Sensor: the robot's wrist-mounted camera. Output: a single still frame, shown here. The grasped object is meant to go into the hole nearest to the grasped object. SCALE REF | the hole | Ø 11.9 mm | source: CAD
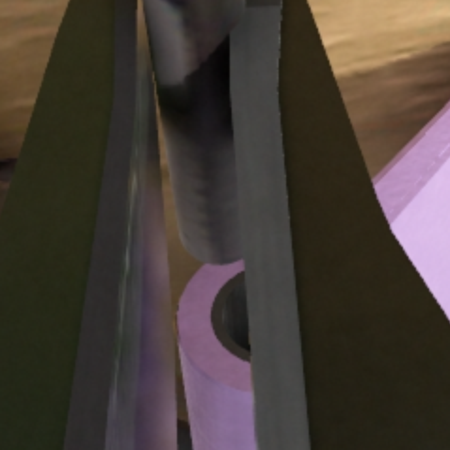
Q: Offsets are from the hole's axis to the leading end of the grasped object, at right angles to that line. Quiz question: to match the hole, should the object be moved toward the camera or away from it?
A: Away from it

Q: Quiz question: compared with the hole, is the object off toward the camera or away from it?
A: Toward it

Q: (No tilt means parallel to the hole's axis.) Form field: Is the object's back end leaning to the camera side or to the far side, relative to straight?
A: The back end leans 19° to the camera side.

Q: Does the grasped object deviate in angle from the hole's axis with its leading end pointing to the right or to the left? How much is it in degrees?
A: 0°
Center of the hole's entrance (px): x=276, y=313
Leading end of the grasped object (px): x=220, y=230
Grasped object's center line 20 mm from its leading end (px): x=210, y=141
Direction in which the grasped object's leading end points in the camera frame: [0.00, 0.37, 0.93]
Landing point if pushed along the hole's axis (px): x=231, y=341
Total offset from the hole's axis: 6 mm
